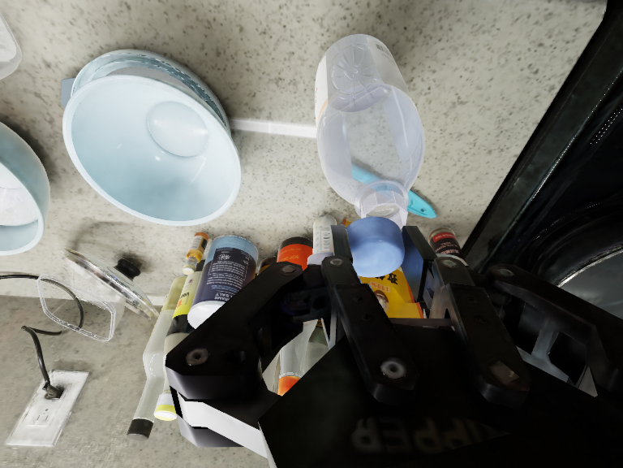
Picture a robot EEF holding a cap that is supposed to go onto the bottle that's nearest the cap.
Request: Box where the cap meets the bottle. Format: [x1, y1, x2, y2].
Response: [270, 140, 420, 290]
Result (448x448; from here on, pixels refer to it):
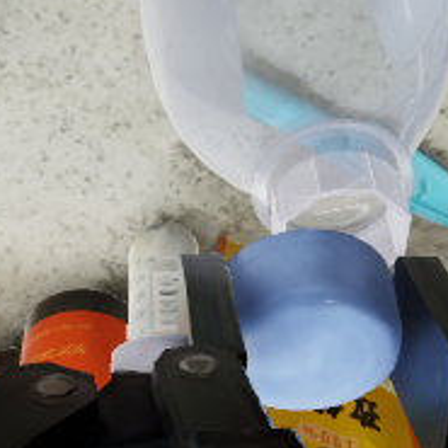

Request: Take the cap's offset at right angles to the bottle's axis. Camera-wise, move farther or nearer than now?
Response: Farther

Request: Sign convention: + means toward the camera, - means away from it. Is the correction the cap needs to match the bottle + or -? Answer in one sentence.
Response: The correction is -.
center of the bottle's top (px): (342, 239)
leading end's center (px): (300, 293)
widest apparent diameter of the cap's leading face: 183 px
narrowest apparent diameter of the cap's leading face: 122 px
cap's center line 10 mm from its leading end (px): (307, 336)
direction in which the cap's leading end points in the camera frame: [0.01, -0.72, 0.70]
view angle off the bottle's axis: 43°
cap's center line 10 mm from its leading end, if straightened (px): (306, 334)
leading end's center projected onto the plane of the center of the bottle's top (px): (289, 227)
